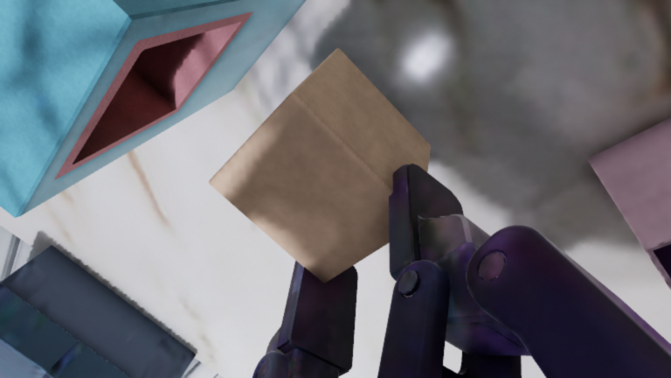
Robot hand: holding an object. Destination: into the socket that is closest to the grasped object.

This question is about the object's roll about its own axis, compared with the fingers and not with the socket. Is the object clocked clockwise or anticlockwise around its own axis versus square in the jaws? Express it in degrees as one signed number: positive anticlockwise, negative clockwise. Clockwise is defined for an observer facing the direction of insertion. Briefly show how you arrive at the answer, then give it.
Across its leading end, its midline runs from [241, 148] to [319, 65]
Square in the fingers, that would run from [241, 147] to [318, 65]
So it's rolled about 1° clockwise
So: -1

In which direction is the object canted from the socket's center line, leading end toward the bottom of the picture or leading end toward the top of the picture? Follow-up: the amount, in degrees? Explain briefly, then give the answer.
Leading end at [277, 110]
30 mm back along its center line: [343, 174]
If it were straight, that would be at [342, 175]
The difference has a component of 1.3 px toward the top of the picture
At about 3.0 px/mm, that's 1.3 / 3.0 = 0.4 mm
Its rear end leans asin(0.4 / 30) = 1° that way, so its leading end points toward the bottom of the picture
So: down, 1°

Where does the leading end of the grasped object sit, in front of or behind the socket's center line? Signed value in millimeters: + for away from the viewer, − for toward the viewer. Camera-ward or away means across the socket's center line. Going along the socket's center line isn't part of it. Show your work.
Leading end at [277, 110], socket at [164, 87]
Gap along the axis ≈ 27.5 mm
Pushed straight in, it lands at [211, 45]
Its miss has a component of 3.8 px away from the viewer
Scale that way ≈ 0.9 px/mm
Offset = 3.8 / 0.9 = 4.2 mm
So: 4.2

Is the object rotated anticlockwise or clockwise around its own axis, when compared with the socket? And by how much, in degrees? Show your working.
Across its leading end, its midline runs from [241, 148] to [319, 65]
Matched to the socket, that would run from [240, 149] to [319, 64]
So it's rolled about 2° anticlockwise
So: anticlockwise, 2°

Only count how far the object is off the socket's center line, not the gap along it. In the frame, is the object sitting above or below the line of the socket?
Above

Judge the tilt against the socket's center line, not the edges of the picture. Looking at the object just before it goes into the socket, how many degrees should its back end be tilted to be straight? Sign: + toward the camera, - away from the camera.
+2°

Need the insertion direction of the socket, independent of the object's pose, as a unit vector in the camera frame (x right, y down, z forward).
[-0.70, -0.69, -0.19]

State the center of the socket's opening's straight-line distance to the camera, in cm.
13.5 cm

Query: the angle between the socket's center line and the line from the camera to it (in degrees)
76°

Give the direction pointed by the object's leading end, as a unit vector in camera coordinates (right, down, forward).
[-0.71, -0.68, -0.21]

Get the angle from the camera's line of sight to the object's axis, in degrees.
89°

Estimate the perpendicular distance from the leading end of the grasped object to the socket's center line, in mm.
19.5 mm
